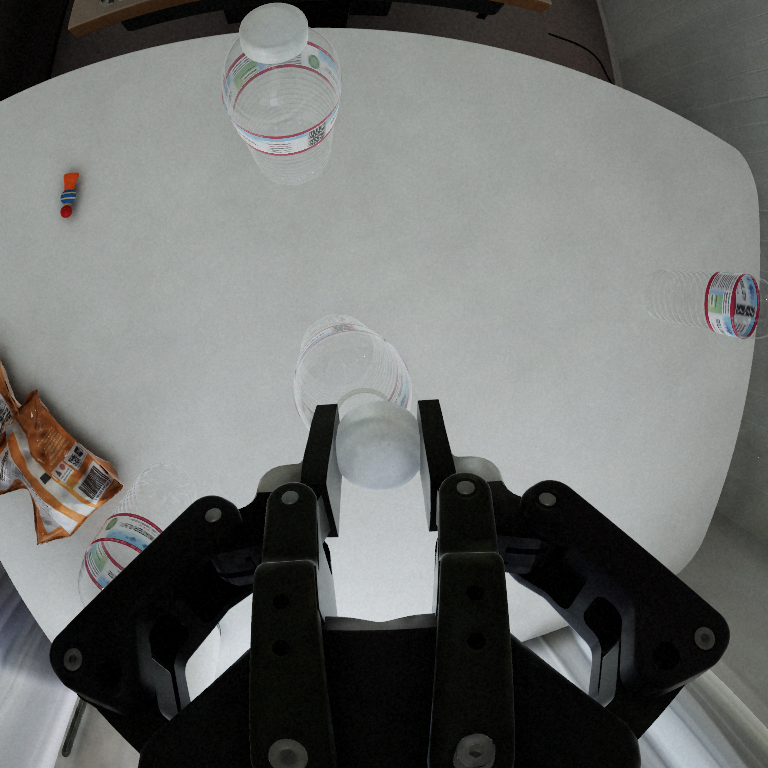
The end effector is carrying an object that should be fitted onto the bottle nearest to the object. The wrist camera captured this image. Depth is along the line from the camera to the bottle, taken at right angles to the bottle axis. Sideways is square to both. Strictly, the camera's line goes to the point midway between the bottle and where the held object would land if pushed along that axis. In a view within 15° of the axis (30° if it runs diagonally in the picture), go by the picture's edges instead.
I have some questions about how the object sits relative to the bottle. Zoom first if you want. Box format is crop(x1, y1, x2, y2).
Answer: crop(290, 330, 490, 530)
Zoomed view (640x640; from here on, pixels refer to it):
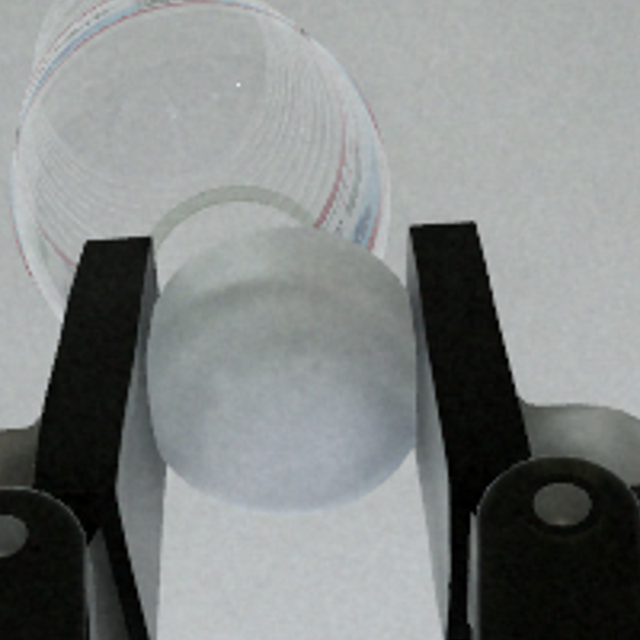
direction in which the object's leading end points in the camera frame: [-0.01, -0.36, 0.93]
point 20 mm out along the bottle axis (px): [275, 380]
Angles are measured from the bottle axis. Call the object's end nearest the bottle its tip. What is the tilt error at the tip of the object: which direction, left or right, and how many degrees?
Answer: Right, 11.8°
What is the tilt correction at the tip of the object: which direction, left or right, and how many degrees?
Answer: Left, 11.8°
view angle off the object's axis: 29.1 degrees
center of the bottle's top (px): [248, 314]
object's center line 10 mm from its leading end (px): [284, 400]
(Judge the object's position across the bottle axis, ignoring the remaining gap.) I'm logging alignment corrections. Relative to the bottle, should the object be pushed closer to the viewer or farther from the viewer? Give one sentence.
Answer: It should be pushed farther from the viewer.
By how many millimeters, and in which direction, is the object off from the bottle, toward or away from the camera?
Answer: 7.1 mm toward the camera
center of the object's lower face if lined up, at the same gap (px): [289, 413]
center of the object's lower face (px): [284, 349]
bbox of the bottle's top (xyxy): [160, 231, 335, 395]
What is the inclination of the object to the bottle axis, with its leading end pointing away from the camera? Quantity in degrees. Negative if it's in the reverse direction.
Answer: -1.7
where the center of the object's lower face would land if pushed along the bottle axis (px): [243, 259]
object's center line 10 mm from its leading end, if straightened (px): [303, 390]
